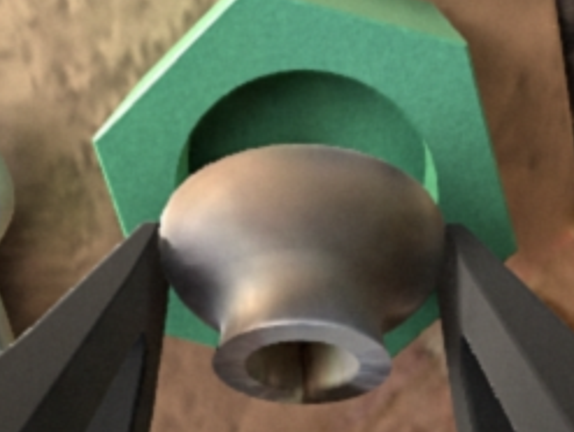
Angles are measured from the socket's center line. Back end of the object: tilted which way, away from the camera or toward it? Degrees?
Away from the camera, 28°
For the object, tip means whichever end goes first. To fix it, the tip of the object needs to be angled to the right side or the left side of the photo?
It needs to be angled to the right side.
